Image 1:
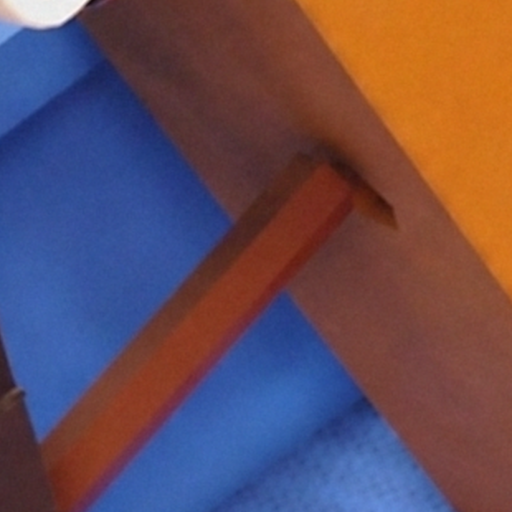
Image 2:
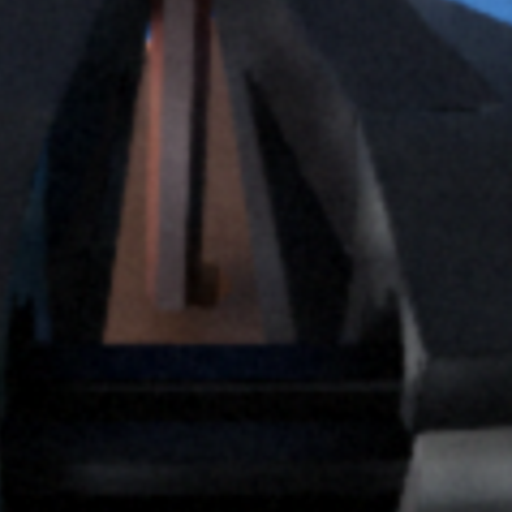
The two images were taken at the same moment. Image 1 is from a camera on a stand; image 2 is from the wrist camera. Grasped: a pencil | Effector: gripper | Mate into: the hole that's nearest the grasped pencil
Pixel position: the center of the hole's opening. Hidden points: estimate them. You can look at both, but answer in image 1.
(356, 190)
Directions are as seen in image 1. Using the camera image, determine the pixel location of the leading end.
(328, 177)
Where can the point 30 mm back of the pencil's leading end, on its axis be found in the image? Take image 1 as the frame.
(104, 428)
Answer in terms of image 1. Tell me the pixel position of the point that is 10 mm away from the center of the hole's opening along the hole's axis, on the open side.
(284, 273)
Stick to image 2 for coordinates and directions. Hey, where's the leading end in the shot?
(172, 297)
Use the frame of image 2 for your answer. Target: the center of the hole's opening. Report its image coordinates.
(196, 284)
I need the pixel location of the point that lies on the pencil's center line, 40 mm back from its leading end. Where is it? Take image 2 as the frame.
(182, 36)
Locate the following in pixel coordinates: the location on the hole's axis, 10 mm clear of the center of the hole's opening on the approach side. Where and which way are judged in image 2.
(200, 226)
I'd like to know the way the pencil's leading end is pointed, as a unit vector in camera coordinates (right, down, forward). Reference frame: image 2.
[-0.01, 0.89, 0.45]
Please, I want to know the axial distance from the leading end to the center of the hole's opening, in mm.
2.3 mm
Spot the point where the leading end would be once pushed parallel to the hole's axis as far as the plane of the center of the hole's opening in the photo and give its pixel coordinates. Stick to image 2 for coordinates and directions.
(171, 310)
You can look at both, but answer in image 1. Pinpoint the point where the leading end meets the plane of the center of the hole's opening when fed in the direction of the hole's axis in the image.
(345, 158)
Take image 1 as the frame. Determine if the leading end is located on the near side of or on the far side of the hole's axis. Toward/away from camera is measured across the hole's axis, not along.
near side
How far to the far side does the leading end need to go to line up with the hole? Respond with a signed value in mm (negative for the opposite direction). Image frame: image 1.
+5.7
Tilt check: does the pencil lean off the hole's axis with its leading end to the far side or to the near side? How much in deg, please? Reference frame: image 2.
far side, 1.0°
